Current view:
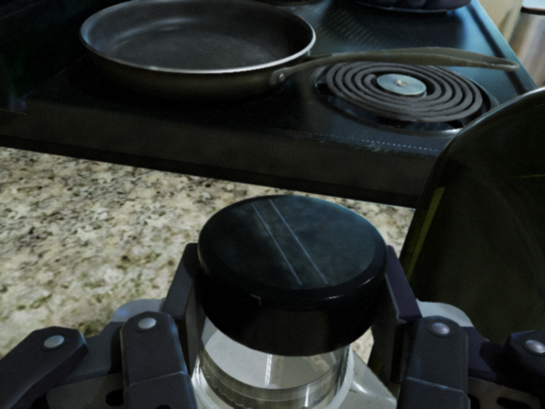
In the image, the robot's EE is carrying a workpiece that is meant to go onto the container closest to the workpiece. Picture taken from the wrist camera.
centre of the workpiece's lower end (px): (288, 289)
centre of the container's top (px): (273, 320)
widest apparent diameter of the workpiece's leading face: 179 px
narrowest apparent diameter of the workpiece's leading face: 117 px
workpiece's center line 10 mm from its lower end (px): (290, 263)
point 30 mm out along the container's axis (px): (279, 251)
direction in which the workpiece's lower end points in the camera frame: [-0.05, 0.87, 0.49]
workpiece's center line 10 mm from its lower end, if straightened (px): (291, 266)
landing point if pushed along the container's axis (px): (286, 307)
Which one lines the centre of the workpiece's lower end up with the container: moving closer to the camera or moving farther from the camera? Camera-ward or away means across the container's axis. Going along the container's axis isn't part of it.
closer
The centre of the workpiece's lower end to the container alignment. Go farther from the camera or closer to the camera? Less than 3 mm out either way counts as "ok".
closer
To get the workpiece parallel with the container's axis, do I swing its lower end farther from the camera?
yes
